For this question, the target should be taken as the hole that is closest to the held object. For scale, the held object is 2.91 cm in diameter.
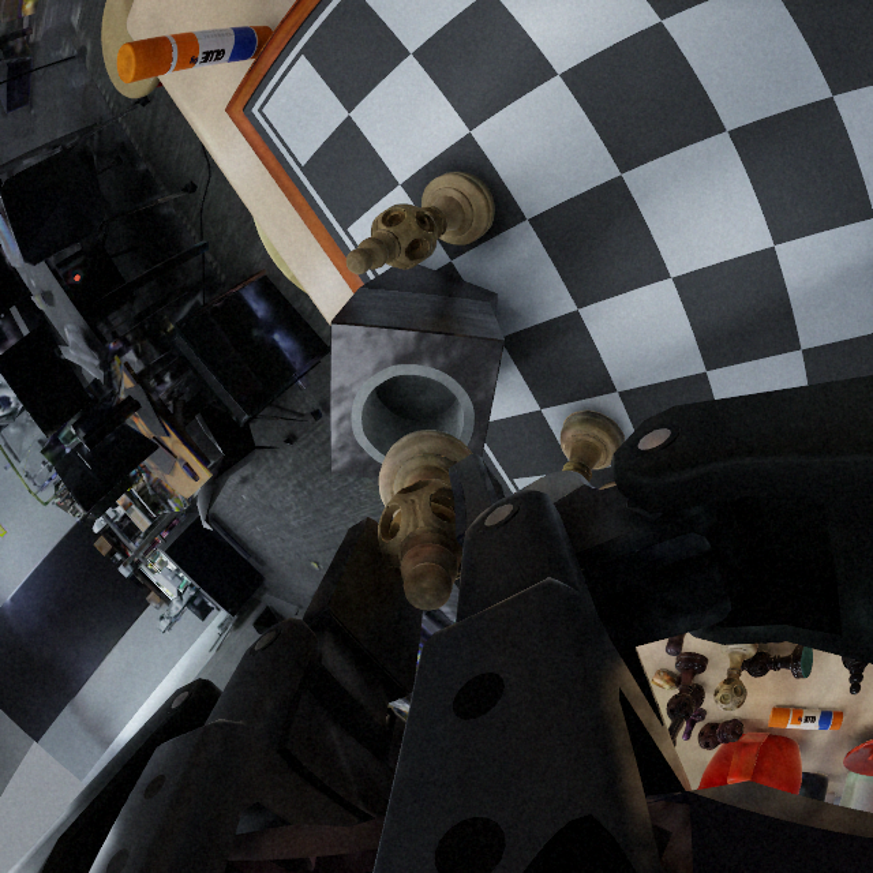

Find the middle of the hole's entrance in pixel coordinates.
(412, 421)
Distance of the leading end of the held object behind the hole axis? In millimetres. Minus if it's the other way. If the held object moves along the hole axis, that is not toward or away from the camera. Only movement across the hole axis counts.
+8.4
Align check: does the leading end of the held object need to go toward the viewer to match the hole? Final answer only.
yes
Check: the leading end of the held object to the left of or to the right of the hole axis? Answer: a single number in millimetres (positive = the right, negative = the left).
+6.7
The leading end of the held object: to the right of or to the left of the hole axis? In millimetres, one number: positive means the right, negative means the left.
+6.7
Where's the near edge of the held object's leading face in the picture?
(433, 428)
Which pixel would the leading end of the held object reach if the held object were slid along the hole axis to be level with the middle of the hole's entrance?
(430, 445)
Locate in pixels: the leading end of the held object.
(429, 476)
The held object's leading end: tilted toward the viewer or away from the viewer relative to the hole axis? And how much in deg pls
19.7 degrees away
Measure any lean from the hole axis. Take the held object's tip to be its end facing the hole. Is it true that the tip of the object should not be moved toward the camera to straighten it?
No
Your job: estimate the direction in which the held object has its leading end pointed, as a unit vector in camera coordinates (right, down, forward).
[-0.01, -0.20, 0.98]
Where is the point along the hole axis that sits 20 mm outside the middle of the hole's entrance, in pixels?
(407, 456)
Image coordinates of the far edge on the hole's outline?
(409, 464)
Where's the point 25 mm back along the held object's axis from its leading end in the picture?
(428, 505)
